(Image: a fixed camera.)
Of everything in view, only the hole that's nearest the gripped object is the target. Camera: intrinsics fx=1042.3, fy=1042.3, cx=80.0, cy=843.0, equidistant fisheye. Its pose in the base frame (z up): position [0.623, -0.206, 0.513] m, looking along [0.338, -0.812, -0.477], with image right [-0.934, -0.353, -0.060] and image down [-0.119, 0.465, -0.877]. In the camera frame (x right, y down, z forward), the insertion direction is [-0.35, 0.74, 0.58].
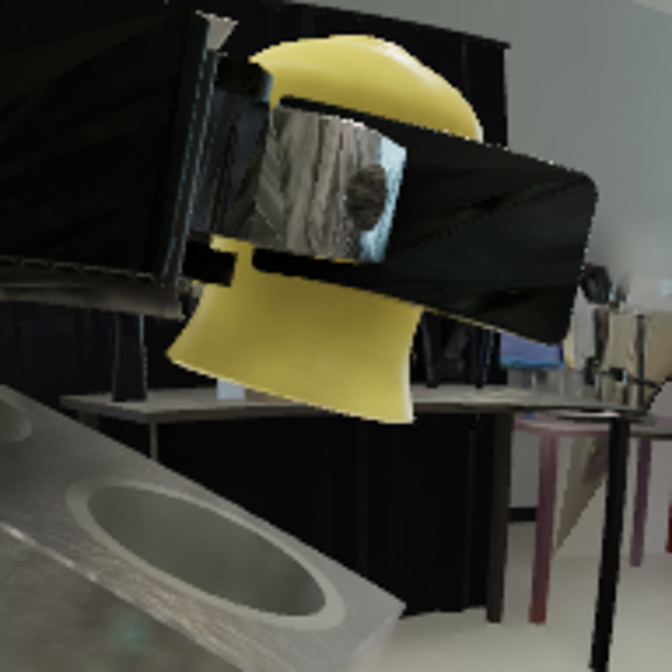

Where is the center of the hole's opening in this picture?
(208, 546)
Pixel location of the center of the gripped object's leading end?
(289, 387)
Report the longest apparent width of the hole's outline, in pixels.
259 px
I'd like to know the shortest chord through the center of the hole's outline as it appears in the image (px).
77 px
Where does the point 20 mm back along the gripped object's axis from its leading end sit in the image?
(325, 246)
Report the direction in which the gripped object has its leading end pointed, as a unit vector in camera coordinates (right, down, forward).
[-0.19, 0.82, 0.53]
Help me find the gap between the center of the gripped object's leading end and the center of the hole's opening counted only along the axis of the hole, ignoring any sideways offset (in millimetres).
23.8 mm
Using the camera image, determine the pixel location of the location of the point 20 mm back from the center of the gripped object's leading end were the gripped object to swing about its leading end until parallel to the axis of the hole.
(351, 256)
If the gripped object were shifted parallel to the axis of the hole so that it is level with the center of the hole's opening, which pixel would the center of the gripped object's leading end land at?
(220, 537)
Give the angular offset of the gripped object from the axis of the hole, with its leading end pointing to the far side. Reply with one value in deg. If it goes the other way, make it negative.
-2
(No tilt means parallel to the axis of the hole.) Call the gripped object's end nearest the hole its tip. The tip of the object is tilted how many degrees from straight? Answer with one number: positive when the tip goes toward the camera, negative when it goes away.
+2°
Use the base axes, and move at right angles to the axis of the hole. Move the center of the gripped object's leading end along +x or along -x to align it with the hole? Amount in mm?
0.0 mm
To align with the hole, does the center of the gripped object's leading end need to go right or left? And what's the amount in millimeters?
Left, 0.9 mm
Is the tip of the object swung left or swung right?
It's swung right.
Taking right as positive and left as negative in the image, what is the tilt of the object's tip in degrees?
10°
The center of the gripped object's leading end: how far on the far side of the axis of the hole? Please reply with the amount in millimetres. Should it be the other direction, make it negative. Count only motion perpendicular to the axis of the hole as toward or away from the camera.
6.4
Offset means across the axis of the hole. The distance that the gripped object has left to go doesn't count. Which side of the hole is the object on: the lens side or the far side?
the far side
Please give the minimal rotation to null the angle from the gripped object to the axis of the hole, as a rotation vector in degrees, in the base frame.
[-1, -10, 0]
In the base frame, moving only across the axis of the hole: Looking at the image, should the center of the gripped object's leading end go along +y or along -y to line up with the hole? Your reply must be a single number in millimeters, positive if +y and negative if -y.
6.5
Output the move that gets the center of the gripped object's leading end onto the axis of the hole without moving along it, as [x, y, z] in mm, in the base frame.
[0.0, 6.5, 0.0]
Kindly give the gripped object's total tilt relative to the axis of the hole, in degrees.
10°
